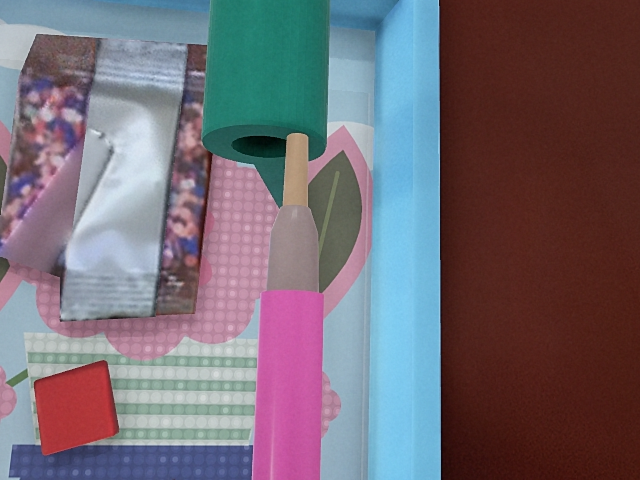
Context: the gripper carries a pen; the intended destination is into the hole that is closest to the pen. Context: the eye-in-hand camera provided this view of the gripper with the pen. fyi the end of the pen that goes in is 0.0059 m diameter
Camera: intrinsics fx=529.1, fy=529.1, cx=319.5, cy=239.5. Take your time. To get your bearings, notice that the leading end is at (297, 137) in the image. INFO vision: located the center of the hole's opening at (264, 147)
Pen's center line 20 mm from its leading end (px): (292, 303)
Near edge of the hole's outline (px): (264, 135)
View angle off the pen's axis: 66°
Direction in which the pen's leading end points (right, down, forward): [0.02, -0.98, 0.22]
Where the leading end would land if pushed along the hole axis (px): (298, 122)
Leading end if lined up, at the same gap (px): (263, 160)

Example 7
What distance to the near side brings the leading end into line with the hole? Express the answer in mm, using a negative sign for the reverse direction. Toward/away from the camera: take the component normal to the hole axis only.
-10.1

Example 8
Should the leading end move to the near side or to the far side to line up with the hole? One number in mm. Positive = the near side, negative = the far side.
-10.1

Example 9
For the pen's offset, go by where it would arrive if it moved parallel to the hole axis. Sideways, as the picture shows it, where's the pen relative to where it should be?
Too far right

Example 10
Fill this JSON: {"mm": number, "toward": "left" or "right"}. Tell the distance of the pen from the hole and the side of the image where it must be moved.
{"mm": 4.2, "toward": "left"}

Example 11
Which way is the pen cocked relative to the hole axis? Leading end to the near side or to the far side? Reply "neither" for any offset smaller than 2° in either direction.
Far side
